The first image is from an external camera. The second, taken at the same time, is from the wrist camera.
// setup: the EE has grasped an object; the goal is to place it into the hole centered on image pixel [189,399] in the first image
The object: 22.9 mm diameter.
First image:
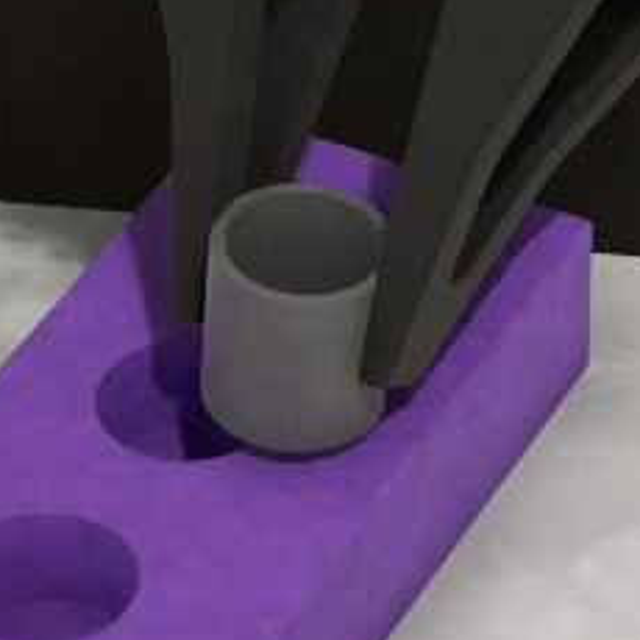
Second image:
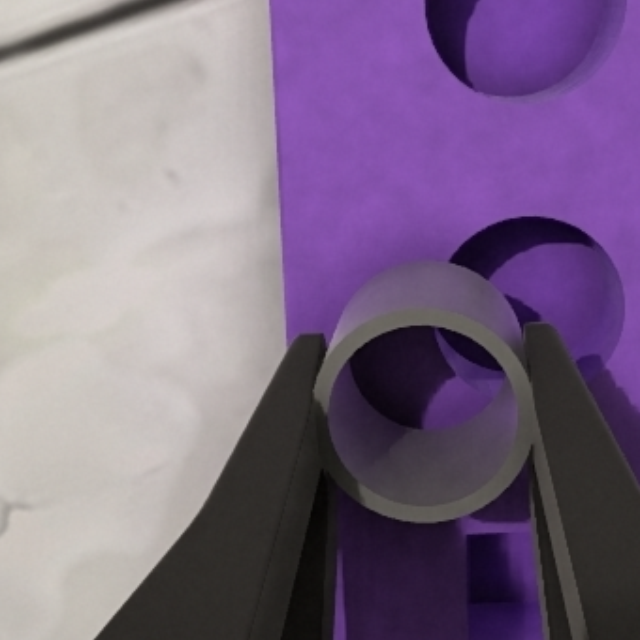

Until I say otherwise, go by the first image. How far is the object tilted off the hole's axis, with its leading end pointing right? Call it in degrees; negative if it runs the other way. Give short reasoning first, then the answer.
Leading end at (293, 389)
20 mm back along its center line: (302, 268)
If it were straight, that would be at (290, 265)
The difference has a component of 12.1 px right
At about 8.2 px/mm, that's 12.1 / 8.2 = 1.5 mm
Its back end leans asin(1.5 / 20) = 4° that way, so its leading end points left
Answer: -4
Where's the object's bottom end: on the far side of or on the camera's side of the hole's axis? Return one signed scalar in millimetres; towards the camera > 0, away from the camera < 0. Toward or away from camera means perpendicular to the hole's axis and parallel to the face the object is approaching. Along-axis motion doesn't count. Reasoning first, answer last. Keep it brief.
The first image: leading end at (293, 389), hole at (189, 399)
The second image: leading end at (428, 353), hole at (529, 311)
Let g be the gap along the axis, d the offset away from the first image's camera, and s the offset to the right in the first image
s ≈ 13.0 mm
In the first image it looks 0.6 mm out along the axis: 0.76 g + 0.65 d - 0.01 s = 0.6
In the second image it looks -1.6 mm out along the axis: 0.26 g + 0.97 d + 0.01 s = -1.6
Solving: g = 3.2 mm, d = -2.6 mm
Answer: 2.6
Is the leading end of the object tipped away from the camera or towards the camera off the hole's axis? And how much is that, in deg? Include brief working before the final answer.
If it were straight, the object would be seen about 50° from end-on
It's seen about 48° from end-on
Its back end leans 50 - 48 = 2° towards the camera, so its leading end points away from the camera
Answer: away, 2°
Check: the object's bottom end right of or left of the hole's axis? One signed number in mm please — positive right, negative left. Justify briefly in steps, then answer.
Leading end at (293, 389), hole at (189, 399)
Gap along the axis ≈ 3.2 mm
Pushed straight in, it lands at (293, 409)
Its miss has a component of 104.1 px right
Scale that way ≈ 8.02 px/mm
Offset = 104.1 / 8.02 = 13.0 mm
Answer: 13.0
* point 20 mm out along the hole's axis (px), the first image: (184, 275)
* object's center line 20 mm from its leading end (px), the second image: (423, 405)
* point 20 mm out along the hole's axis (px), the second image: (553, 353)
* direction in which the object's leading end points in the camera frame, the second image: [0.06, -0.21, 0.98]
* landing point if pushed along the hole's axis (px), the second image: (427, 346)
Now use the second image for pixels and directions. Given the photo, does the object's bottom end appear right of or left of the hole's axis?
left
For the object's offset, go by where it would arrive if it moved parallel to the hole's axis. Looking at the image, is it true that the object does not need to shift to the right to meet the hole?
No
